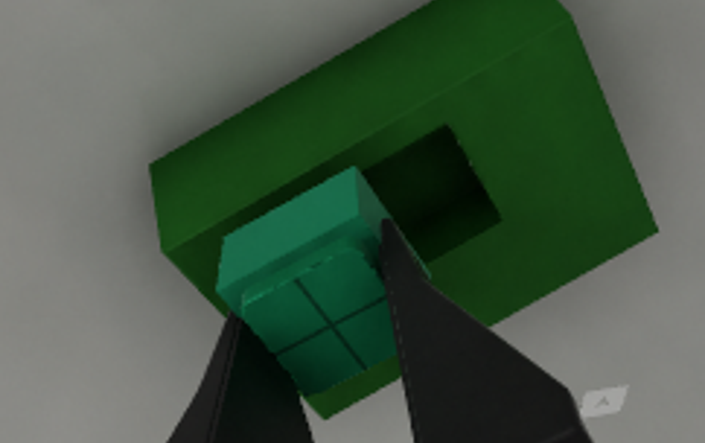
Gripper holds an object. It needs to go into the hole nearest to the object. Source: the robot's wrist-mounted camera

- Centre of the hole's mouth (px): [410, 212]
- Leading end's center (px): [329, 255]
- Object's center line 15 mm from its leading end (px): [330, 297]
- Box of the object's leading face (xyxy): [223, 164, 430, 339]
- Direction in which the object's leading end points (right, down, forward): [-0.09, -0.45, 0.89]
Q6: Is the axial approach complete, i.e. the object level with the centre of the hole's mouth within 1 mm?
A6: No
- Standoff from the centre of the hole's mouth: 11 mm
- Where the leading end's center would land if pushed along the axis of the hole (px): [317, 222]
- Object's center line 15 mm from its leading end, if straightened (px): [346, 304]
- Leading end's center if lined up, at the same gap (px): [424, 243]
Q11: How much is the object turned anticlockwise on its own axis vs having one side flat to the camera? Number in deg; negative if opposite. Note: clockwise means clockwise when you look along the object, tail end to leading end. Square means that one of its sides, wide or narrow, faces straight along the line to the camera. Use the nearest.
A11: 30
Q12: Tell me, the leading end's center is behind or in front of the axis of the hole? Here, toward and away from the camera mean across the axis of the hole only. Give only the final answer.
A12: In front
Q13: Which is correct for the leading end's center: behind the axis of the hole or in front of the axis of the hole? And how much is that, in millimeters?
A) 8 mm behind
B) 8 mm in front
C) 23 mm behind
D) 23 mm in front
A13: B
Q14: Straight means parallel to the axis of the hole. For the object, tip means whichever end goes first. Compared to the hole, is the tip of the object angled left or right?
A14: Right.
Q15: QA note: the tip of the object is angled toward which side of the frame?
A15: Right
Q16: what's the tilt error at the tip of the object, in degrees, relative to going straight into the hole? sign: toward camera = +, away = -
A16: -12°
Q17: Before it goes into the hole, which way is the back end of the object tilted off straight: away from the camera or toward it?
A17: The back end is tilted 12° toward the camera.
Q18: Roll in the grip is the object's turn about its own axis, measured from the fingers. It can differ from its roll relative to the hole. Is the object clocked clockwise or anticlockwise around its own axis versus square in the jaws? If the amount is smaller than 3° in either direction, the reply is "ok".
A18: ok
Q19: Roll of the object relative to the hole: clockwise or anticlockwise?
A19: Anticlockwise
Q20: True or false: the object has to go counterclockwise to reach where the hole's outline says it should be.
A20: False.
